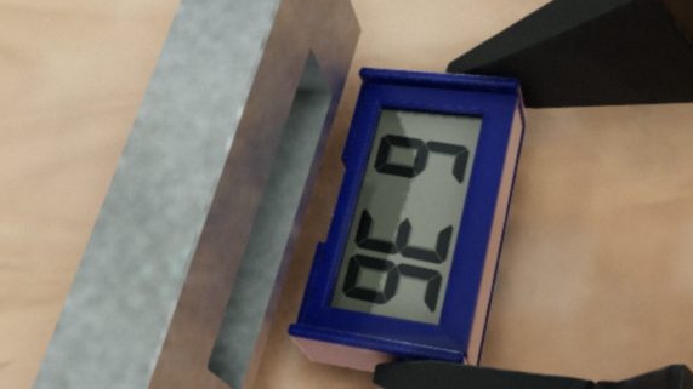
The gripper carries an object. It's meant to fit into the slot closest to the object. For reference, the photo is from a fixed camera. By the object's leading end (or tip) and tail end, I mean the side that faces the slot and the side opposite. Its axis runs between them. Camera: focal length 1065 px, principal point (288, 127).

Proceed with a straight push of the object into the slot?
No. Tilt the object's tail end 3° down in the image, pivoting on its leading end. Turn it 3° counterclockwise, as seen from its tail end. Move the object 3.9 mm down in the image and 25.6 mm closer to the camera. Then slide it straight in.
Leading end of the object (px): (335, 209)
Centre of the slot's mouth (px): (275, 217)
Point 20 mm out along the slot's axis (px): (377, 237)
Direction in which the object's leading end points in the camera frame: [-0.92, -0.09, 0.38]
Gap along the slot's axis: 3.2 mm
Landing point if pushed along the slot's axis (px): (320, 206)
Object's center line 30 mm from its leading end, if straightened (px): (476, 235)
